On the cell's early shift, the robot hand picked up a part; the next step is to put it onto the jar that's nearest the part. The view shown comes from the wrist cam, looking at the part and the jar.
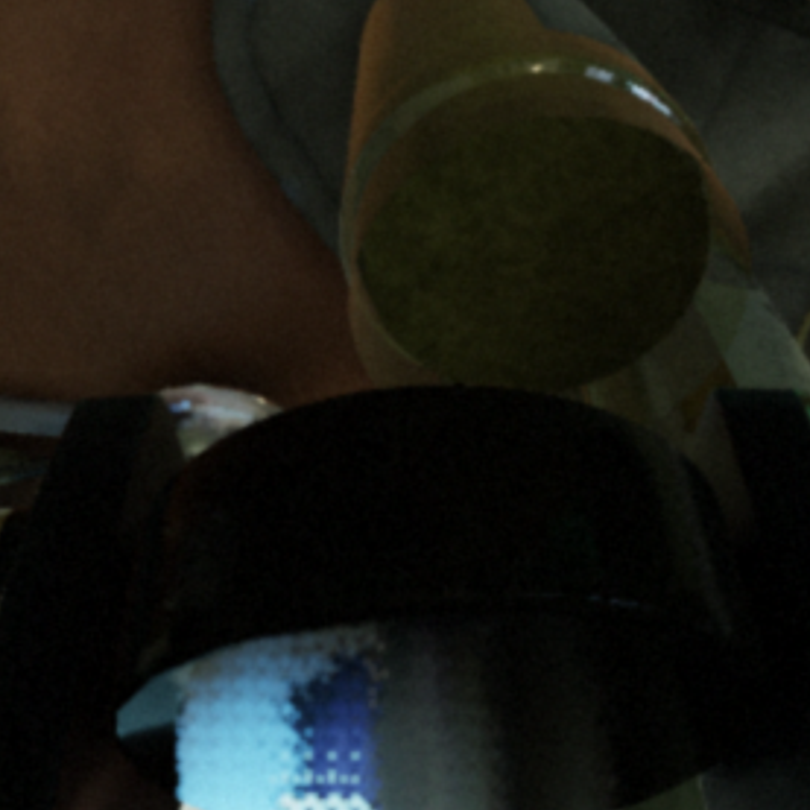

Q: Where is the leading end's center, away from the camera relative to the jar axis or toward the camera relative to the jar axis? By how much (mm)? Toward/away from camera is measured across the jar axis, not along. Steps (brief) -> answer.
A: Leading end at x=433, y=595, jar at x=542, y=261
Gap along the axis ≈ 37.4 mm
Pushed straight on, it lands at x=415, y=308
Its miss has a component of 25.1 px away from the camera
Scale that way ≈ 7.8 px/mm
Offset = 25.1 / 7.8 = 3.2 mm
=> Away, 3.2 mm
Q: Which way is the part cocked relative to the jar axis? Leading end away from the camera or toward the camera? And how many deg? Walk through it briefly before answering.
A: Leading end at x=433, y=595
10 mm back along its center line: x=441, y=719
If it were straight, that would be at x=442, y=715
The difference has a component of 4.5 px away from the camera
At about 6.75 px/mm, that's 4.5 / 6.75 = 0.7 mm
Its tail end leans asin(0.7 / 10) = 4° that way, so its leading end points toward the camera
=> Toward, 4°
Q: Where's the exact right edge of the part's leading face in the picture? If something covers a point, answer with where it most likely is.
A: x=723, y=551
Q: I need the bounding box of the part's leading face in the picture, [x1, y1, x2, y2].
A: [136, 379, 723, 710]
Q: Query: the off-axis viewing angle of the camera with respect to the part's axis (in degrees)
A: 59°
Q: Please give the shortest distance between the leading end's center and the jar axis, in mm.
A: 14.5 mm
